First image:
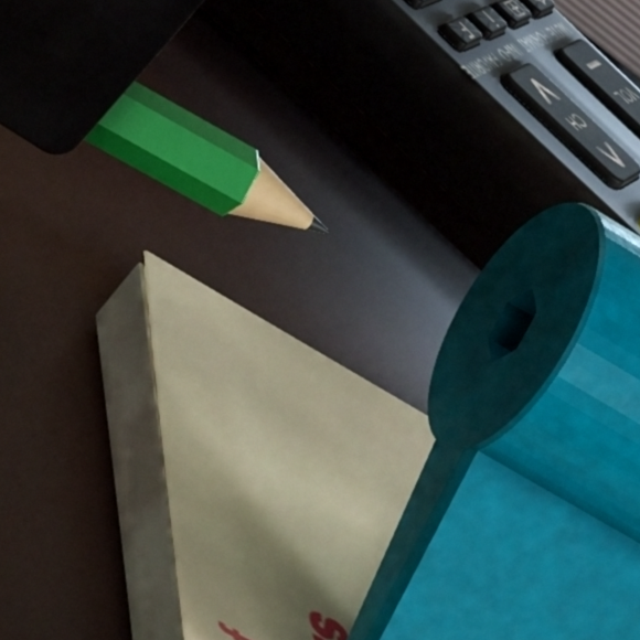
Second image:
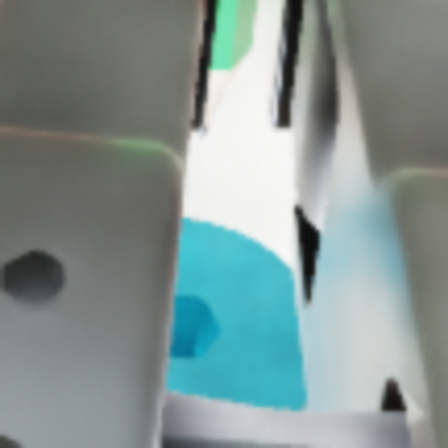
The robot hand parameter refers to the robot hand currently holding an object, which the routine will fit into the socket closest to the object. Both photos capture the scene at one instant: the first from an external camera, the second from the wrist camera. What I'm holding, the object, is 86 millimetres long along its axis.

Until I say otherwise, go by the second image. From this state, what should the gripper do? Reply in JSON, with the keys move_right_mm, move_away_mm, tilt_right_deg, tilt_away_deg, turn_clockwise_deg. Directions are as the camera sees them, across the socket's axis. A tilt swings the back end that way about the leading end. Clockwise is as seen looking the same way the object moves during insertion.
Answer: {"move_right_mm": -0.1, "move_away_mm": -1.7, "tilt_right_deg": 0, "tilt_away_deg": -1, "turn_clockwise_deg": 0}
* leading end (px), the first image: (328,232)
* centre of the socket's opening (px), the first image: (512,325)
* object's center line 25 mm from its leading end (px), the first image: (130,122)
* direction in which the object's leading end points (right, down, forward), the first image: [0.80, 0.45, 0.39]
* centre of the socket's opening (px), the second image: (178,325)
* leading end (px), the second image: (200,140)
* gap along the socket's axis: 23.2 mm
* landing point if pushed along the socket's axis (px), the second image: (181,312)
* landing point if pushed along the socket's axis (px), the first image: (502,335)
